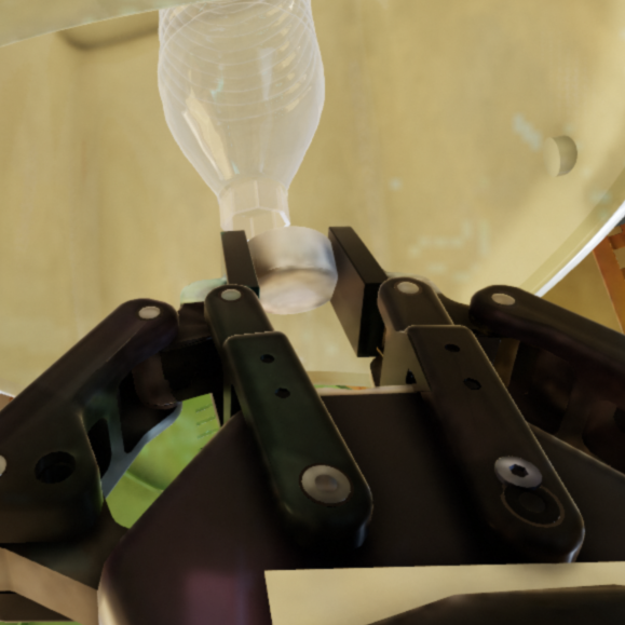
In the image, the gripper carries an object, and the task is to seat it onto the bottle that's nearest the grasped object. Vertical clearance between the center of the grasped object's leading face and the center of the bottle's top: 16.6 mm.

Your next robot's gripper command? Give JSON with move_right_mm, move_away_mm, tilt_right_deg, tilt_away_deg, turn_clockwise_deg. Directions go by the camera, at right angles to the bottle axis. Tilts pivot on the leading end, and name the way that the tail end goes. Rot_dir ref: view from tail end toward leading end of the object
{"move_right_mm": -8.4, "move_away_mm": 9.5, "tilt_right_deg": -1, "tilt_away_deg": 6, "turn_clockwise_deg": 0}
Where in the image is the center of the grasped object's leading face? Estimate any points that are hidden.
(285, 252)
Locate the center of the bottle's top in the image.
(255, 225)
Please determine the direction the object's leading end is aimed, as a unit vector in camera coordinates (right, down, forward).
[-0.03, -0.81, 0.58]
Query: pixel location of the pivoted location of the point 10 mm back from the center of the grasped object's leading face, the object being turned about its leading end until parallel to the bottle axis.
(288, 282)
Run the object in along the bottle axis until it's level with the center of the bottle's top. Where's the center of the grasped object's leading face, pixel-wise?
(279, 206)
